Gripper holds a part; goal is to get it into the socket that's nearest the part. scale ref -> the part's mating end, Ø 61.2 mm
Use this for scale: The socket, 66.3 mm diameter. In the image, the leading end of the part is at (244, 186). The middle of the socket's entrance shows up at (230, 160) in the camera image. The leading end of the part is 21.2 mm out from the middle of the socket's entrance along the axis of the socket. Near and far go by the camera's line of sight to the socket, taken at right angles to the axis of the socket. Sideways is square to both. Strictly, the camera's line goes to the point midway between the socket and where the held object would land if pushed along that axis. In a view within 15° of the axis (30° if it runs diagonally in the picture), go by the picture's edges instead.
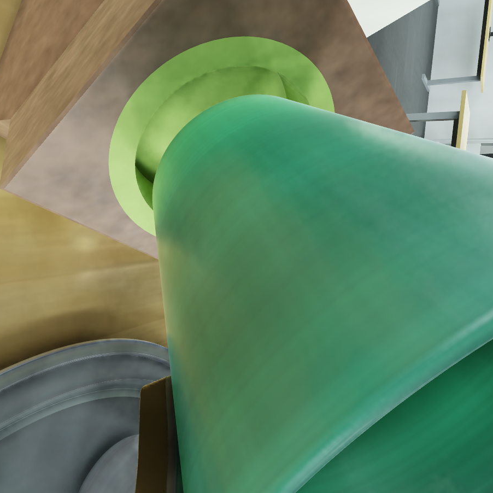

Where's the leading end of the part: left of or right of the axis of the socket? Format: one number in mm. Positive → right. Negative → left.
-0.8

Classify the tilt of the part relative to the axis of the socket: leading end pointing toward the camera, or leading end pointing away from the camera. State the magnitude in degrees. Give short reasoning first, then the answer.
Leading end at (244, 186)
50 mm back along its center line: (337, 300)
If it were straight, that would be at (330, 325)
The difference has a component of 14.9 px toward the camera
At about 2.14 px/mm, that's 14.9 / 2.14 = 7.0 mm
Its back end leans asin(7.0 / 50) = 8° that way, so its leading end points away from the camera
Final answer: away, 8°

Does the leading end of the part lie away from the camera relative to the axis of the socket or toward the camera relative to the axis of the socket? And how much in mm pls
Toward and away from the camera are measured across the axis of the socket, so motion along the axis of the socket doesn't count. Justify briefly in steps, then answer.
Leading end at (244, 186), socket at (230, 160)
Gap along the axis ≈ 21.2 mm
Pushed straight in, it lands at (222, 150)
Its miss has a component of 12.9 px toward the camera
Scale that way ≈ 2.29 px/mm
Offset = 12.9 / 2.29 = 5.6 mm
Final answer: toward, 5.6 mm

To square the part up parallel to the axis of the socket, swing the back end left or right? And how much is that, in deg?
left, 4°
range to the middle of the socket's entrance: 13.4 cm
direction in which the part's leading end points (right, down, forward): [-0.34, -0.50, 0.80]
